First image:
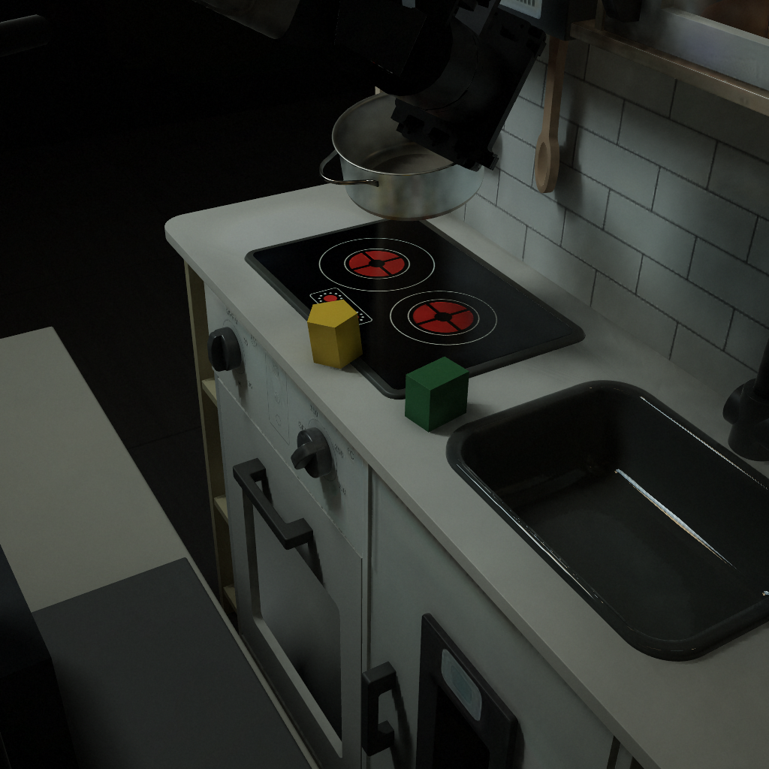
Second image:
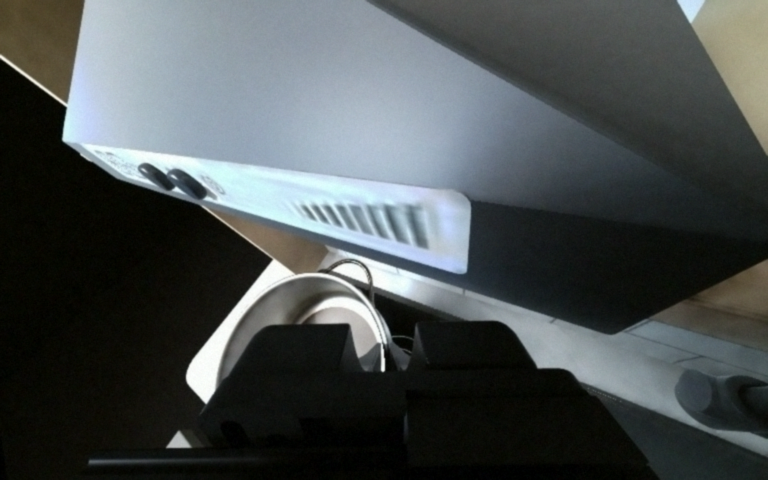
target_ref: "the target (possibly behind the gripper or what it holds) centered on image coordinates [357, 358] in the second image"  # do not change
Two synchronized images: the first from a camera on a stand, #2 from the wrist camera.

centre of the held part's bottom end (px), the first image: (414, 184)
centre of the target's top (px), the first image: (404, 289)
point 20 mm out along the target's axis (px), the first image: (404, 269)
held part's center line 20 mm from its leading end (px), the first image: (412, 163)
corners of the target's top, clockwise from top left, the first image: (250, 252), (410, 214), (577, 331), (395, 390)
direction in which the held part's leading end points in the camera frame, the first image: [0.09, 0.69, 0.72]
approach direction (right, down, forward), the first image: [-0.01, 0.83, 0.56]
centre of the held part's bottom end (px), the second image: (330, 358)
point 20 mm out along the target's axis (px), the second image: (351, 355)
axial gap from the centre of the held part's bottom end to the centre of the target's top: 110.8 mm
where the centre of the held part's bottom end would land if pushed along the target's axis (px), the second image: (370, 374)
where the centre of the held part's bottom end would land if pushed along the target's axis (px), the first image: (410, 303)

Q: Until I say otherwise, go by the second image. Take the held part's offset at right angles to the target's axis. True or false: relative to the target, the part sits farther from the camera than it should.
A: False

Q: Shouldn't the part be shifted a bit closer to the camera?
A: No

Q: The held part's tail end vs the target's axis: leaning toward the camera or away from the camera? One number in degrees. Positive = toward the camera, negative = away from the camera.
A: 7

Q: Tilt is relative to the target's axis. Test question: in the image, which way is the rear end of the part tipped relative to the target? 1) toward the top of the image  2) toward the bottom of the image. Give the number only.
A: 2

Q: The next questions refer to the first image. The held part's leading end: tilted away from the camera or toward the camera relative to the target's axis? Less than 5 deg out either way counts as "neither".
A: away

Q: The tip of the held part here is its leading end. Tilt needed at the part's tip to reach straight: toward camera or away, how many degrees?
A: Toward, 12°
